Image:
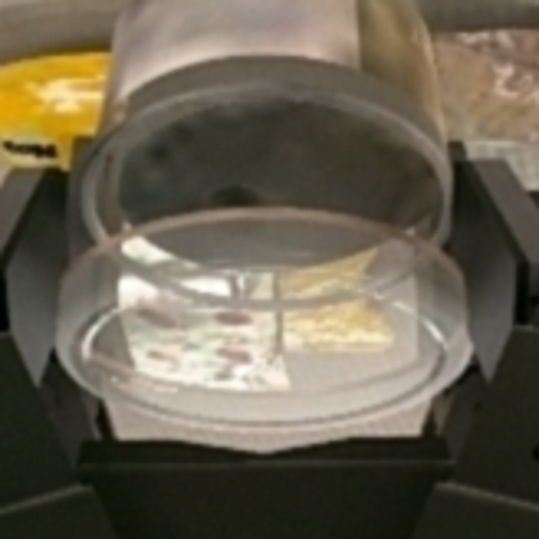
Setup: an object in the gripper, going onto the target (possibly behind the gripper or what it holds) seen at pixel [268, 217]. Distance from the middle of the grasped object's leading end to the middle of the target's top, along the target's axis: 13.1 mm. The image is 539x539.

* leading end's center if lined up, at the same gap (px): (268, 290)
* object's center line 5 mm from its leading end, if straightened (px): (263, 342)
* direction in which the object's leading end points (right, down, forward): [0.01, -0.78, 0.63]
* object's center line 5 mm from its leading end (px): (263, 343)
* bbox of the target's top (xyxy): [80, 90, 459, 315]
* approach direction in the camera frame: [0.02, -0.72, 0.70]

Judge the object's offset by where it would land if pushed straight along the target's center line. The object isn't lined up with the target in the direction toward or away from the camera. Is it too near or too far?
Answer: Too far

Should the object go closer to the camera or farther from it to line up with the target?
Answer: Closer
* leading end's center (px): (263, 312)
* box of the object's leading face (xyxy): [55, 205, 474, 391]

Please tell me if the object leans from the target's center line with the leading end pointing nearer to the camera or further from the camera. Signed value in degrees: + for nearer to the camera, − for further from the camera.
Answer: 5
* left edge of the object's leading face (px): (56, 312)
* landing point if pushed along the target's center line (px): (264, 240)
